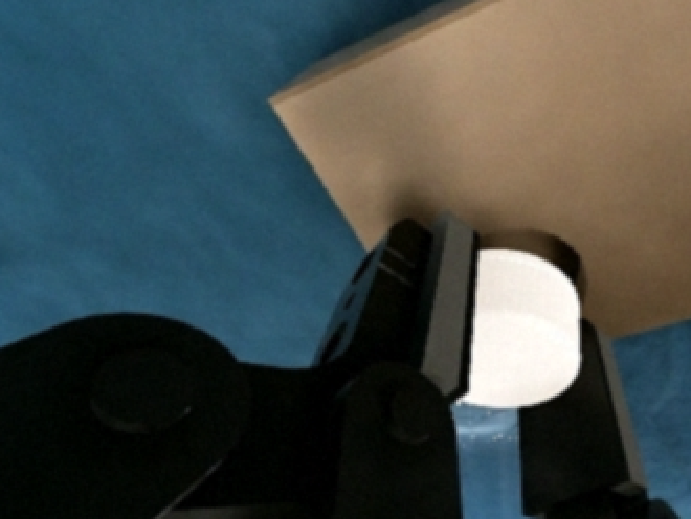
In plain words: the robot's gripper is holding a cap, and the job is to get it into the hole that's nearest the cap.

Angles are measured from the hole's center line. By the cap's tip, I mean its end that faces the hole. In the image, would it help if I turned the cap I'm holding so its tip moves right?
No

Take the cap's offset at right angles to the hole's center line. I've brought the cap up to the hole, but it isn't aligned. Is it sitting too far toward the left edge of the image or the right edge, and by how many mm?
The left edge, 3.4 mm

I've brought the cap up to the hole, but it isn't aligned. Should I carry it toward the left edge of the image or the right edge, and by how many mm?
The right edge, 3.4 mm

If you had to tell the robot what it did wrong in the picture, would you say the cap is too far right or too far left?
I'd say it's too far left.

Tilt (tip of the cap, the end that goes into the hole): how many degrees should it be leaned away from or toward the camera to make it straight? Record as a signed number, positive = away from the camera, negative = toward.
7°

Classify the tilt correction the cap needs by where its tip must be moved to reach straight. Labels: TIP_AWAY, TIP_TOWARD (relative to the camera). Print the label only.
TIP_AWAY

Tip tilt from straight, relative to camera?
7° toward the camera.

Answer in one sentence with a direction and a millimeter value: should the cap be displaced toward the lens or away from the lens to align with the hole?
It should be displaced 3.4 mm away from the lens.

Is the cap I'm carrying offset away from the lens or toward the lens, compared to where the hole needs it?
It's offset toward the lens.
